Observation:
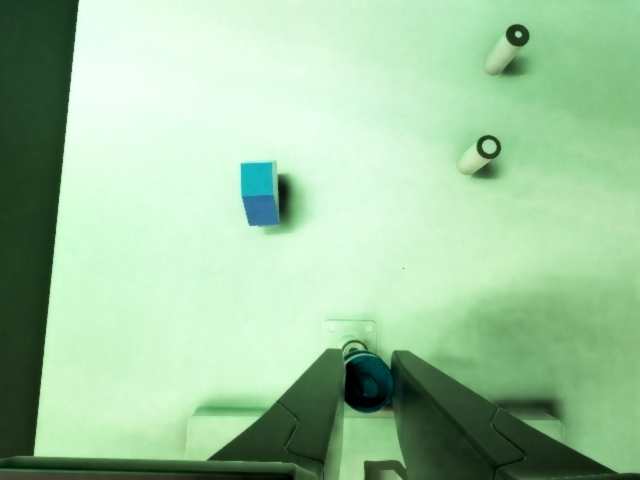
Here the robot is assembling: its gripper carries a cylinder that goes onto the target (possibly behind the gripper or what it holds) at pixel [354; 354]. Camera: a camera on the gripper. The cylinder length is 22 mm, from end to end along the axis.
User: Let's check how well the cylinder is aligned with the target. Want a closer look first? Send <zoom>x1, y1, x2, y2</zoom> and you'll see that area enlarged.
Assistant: <zoom>310, 320, 410, 420</zoom>
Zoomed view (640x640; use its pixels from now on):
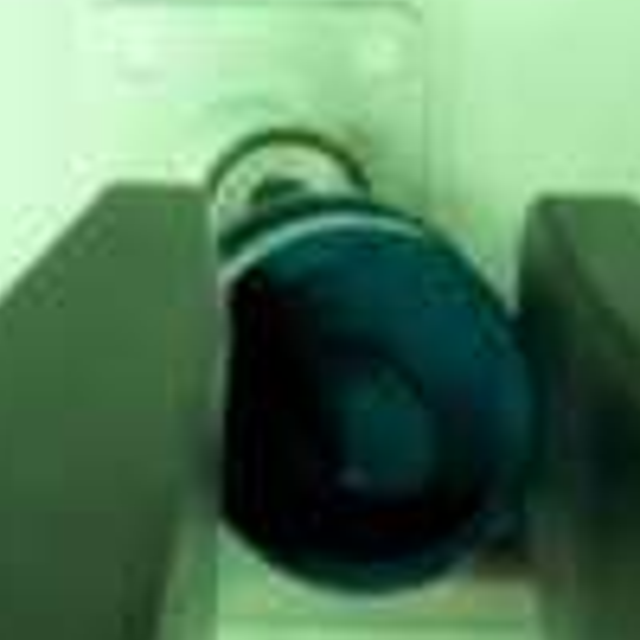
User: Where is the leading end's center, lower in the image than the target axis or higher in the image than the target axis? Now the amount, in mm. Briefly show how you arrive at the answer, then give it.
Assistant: Leading end at (330, 360), target at (286, 221)
Gap along the axis ≈ 6.3 mm
Pushed straight on, it lands at (313, 332)
Its miss has a component of 111.3 px down in the image
Scale that way ≈ 22.35 px/mm
Offset = 111.3 / 22.35 = 5.0 mm
Final answer: Lower, 5.0 mm
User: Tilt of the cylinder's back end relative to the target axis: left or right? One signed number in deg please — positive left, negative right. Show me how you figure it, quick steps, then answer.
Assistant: Leading end at (330, 360)
20 mm back along its center line: (378, 430)
If it were straight, that would be at (399, 475)
The difference has a component of 20.2 px left
At about 27.66 px/mm, that's 20.2 / 27.66 = 0.7 mm
Its back end leans asin(0.7 / 20) = 2° that way, so its leading end points right
Final answer: 2
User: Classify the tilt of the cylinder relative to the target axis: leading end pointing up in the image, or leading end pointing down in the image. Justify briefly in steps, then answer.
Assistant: Leading end at (330, 360)
20 mm back along its center line: (378, 430)
If it were straight, that would be at (399, 475)
The difference has a component of 45.2 px up in the image
At about 28.8 px/mm, that's 45.2 / 28.8 = 1.6 mm
Its back end leans asin(1.6 / 20) = 5° that way, so its leading end points down in the image
Final answer: Down
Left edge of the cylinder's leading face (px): (160, 360)
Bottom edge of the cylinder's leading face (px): (333, 540)
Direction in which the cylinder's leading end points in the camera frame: [0.01, 0.20, 0.98]
